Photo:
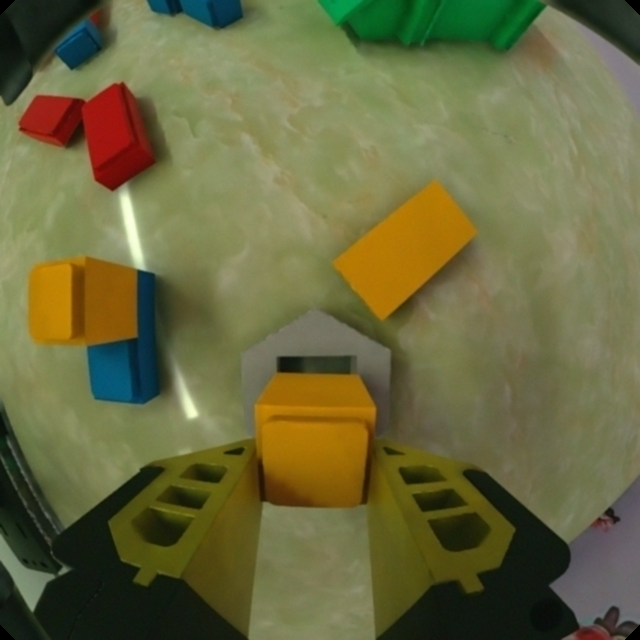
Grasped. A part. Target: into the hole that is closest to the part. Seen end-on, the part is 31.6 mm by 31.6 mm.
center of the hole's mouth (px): (317, 395)
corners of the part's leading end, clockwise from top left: (275, 372), (358, 374), (354, 449), (276, 447)
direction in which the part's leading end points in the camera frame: [0.00, -0.05, 1.00]
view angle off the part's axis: 20°
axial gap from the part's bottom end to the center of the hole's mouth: 8.3 mm
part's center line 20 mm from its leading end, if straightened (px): (319, 432)
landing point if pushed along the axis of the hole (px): (315, 406)
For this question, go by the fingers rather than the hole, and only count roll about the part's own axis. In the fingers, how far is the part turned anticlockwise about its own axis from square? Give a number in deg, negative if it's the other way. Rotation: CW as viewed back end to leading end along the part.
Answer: -1
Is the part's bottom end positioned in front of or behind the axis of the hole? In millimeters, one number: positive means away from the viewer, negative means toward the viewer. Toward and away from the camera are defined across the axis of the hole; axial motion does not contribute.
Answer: 4.8
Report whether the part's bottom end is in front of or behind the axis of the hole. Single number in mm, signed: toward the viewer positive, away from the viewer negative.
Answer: -4.8
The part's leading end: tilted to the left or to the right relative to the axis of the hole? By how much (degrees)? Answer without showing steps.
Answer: 3° right
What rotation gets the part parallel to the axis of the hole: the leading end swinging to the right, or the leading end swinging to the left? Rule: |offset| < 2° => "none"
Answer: left
